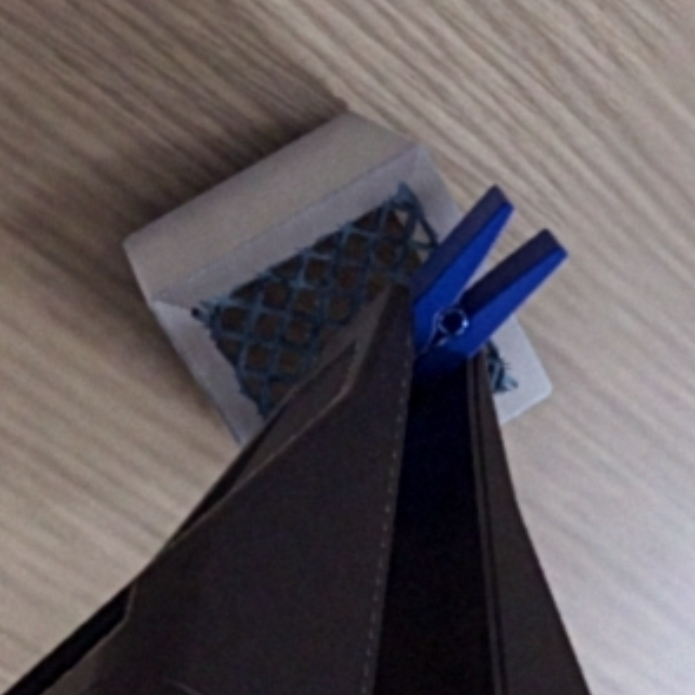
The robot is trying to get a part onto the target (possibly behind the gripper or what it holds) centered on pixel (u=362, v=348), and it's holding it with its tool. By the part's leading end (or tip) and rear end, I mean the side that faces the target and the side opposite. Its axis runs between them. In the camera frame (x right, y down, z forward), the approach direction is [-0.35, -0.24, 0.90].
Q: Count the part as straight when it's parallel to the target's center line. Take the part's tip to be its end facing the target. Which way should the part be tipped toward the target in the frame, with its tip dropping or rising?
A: dropping
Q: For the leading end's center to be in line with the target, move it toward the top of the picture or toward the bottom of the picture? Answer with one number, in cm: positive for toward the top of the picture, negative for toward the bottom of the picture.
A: -0.17
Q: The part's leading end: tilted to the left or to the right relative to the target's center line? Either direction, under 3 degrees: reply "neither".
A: Right
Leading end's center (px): (405,340)
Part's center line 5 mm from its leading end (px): (411,355)
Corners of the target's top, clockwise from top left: (142,300), (423,137), (557,391), (304,551)
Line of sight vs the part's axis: 24 degrees
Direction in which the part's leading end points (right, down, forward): [-0.24, -0.37, 0.90]
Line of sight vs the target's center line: 20 degrees
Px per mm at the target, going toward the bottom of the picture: 7.6
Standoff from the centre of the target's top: 0.41 cm
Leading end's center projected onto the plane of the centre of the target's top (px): (396,332)
